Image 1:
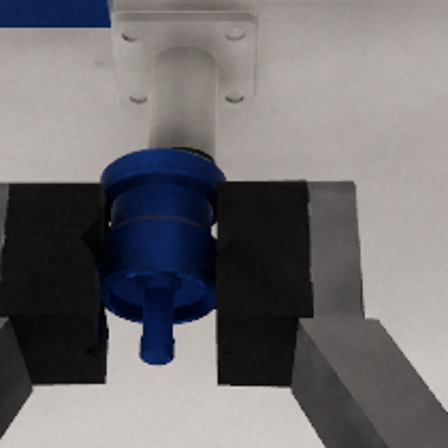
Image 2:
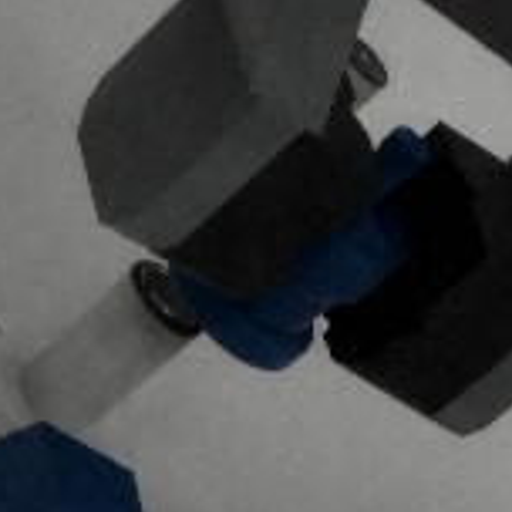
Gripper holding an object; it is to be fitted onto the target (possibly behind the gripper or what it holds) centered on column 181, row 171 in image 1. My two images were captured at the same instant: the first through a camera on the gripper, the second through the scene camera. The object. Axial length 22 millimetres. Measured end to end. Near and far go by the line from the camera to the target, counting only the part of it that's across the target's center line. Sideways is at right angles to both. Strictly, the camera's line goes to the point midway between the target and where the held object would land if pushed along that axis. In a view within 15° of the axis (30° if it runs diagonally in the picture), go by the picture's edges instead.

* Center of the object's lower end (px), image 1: (163, 182)
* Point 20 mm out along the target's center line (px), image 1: (176, 322)
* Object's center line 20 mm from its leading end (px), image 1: (158, 340)
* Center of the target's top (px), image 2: (170, 295)
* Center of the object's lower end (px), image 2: (227, 306)
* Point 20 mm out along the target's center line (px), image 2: (334, 148)
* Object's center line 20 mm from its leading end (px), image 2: (394, 157)
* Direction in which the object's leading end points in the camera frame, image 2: [-0.68, 0.58, 0.46]
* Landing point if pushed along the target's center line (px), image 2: (193, 336)
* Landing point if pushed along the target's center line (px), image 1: (164, 151)
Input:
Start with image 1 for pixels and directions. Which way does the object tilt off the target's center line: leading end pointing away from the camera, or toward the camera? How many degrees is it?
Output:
0°
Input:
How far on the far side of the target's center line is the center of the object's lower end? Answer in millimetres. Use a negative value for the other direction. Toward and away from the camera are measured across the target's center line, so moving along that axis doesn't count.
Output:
-3.9
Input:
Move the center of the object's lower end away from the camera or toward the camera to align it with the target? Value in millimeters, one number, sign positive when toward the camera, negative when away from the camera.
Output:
-3.9
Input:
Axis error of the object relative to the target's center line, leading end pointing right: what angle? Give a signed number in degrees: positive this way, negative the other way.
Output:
0
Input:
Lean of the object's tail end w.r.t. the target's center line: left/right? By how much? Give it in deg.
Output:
0°
